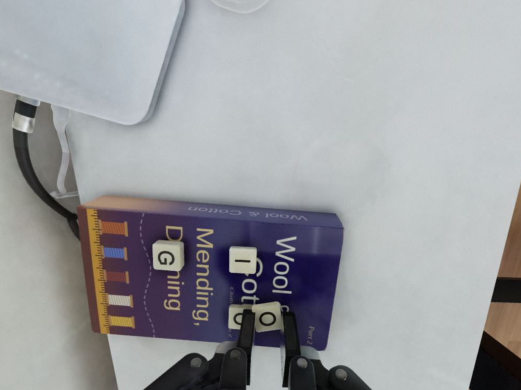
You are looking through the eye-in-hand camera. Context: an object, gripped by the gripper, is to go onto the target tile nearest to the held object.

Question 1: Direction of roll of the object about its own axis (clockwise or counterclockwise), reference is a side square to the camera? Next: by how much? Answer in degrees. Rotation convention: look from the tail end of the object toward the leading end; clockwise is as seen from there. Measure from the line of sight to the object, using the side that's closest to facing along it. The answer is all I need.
Counterclockwise, 10°

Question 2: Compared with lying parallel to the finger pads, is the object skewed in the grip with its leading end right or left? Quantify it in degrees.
Hard to tell from this view: somewhere between 25° left and 13° right. A closer look or another angle would help.

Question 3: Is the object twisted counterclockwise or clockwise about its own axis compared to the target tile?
Counterclockwise

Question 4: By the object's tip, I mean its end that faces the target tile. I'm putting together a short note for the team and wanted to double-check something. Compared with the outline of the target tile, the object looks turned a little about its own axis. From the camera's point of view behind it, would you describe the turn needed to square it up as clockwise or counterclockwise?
Clockwise

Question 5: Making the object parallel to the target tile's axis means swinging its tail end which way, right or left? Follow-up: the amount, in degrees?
0°

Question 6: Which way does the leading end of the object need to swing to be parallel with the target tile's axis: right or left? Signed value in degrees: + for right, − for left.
0

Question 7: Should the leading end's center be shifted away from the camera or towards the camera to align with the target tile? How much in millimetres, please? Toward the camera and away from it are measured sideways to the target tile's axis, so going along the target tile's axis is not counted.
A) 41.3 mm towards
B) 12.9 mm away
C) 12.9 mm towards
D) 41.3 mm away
B

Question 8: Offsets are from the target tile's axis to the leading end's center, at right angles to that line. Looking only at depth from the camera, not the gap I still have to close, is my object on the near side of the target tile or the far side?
It's on the near side.

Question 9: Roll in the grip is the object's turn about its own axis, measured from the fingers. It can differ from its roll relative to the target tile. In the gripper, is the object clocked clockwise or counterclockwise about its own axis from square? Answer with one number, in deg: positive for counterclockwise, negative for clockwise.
14

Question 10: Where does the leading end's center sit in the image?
(267, 315)

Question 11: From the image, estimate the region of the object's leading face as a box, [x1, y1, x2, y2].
[251, 300, 283, 329]

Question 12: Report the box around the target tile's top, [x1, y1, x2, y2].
[227, 306, 254, 331]

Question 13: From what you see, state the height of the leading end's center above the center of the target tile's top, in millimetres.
9.6 mm

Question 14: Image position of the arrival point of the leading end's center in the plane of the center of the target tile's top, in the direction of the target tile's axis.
(267, 307)
